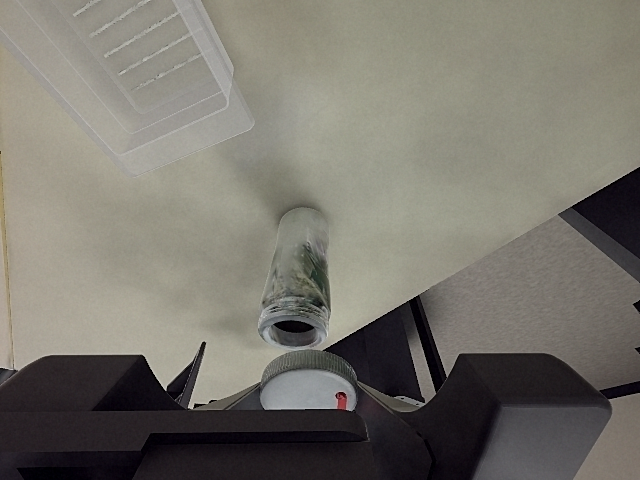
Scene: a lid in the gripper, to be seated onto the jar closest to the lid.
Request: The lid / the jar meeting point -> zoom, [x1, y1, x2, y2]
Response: [180, 260, 370, 450]
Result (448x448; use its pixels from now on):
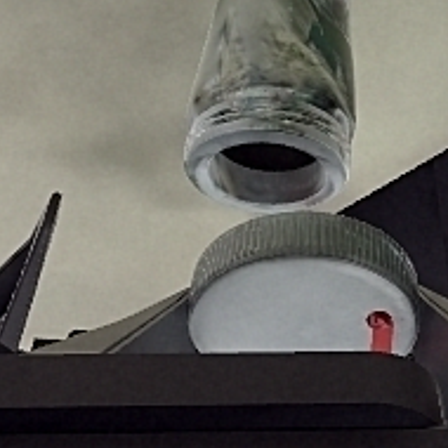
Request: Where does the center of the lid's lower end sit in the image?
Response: (305, 284)
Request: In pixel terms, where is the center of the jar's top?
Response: (266, 175)
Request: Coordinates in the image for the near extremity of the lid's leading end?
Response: (313, 208)
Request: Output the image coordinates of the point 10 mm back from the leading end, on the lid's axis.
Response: (303, 328)
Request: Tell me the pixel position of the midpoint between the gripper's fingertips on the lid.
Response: (300, 302)
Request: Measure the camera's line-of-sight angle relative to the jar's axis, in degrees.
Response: 61
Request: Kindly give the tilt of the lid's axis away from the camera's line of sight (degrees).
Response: 57
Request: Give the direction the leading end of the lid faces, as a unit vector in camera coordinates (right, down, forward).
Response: [0.00, -0.46, 0.89]
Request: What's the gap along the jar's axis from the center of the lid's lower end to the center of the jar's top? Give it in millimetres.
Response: 28 mm
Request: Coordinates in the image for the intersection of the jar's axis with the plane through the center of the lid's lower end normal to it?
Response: (254, 285)
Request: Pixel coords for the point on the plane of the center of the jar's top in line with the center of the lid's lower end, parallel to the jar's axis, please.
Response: (310, 173)
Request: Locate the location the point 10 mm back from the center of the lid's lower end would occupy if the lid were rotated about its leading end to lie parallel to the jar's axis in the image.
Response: (302, 332)
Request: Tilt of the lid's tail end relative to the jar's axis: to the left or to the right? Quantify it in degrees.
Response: 0 degrees
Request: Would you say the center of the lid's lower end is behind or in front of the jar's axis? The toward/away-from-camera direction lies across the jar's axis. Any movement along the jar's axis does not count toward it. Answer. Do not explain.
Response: In front
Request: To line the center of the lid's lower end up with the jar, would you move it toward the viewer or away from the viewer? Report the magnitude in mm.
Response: 2 mm away
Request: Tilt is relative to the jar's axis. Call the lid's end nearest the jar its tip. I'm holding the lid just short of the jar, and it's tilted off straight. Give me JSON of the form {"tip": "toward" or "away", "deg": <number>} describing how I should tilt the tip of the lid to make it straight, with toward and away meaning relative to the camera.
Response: {"tip": "toward", "deg": 13}
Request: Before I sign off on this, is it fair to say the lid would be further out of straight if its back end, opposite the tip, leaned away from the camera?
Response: No
